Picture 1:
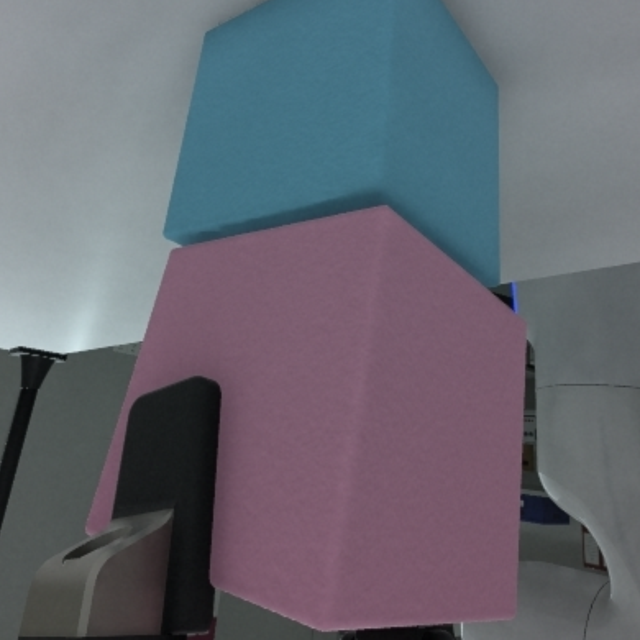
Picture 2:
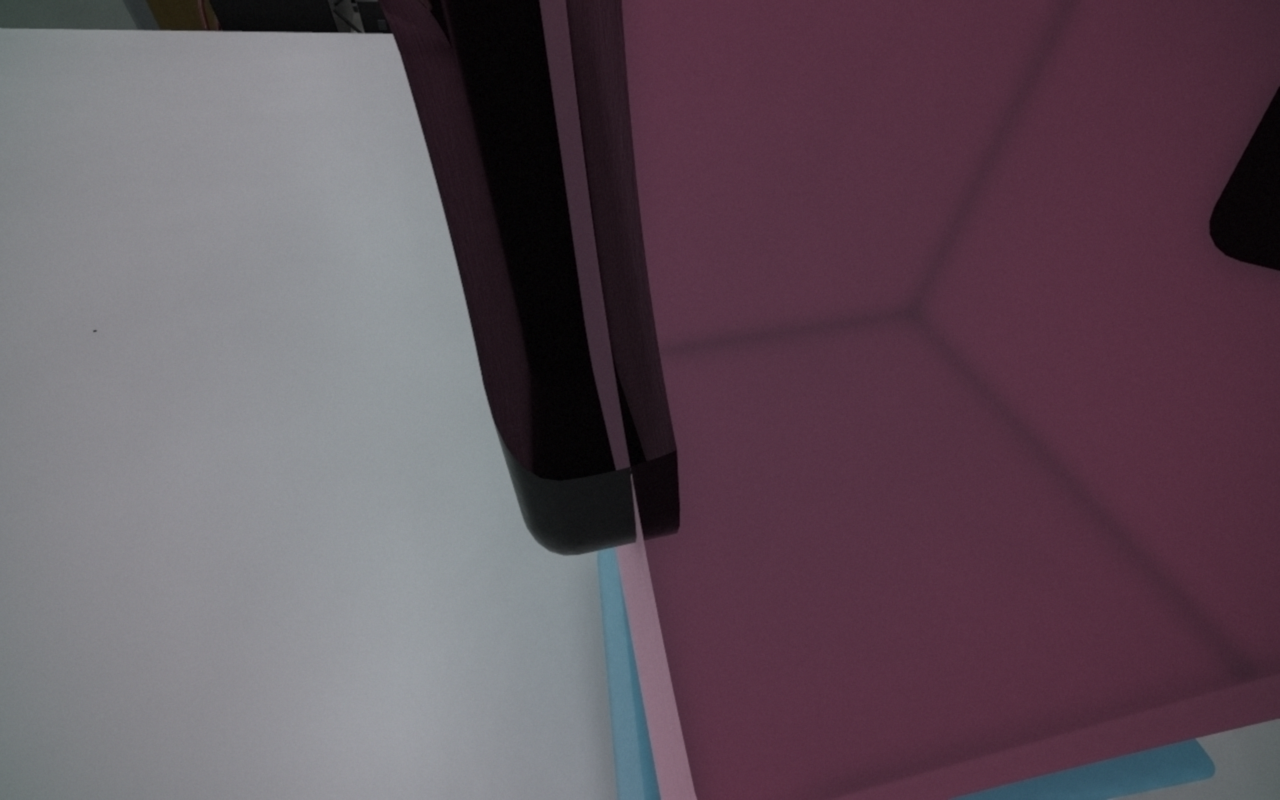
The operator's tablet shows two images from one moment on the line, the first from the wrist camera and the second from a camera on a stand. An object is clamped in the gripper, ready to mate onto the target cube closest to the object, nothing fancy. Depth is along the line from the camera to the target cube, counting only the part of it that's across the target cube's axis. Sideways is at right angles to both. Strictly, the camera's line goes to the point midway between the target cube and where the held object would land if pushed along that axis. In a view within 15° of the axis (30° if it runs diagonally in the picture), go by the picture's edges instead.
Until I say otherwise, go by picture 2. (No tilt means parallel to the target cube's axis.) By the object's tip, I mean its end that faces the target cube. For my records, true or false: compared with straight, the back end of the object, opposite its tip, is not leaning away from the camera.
True
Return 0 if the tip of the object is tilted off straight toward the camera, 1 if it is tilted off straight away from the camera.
1
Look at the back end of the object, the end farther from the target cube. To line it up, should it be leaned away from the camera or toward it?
Away
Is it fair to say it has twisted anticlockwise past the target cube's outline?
Yes
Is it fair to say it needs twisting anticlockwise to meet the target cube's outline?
No
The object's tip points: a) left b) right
b
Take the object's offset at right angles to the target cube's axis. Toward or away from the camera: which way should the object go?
Toward the camera
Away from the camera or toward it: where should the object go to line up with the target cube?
Toward it
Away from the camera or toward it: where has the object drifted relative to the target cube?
Away from it
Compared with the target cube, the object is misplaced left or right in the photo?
Left
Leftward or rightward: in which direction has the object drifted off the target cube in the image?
Leftward
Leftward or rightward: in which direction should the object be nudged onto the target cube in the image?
Rightward
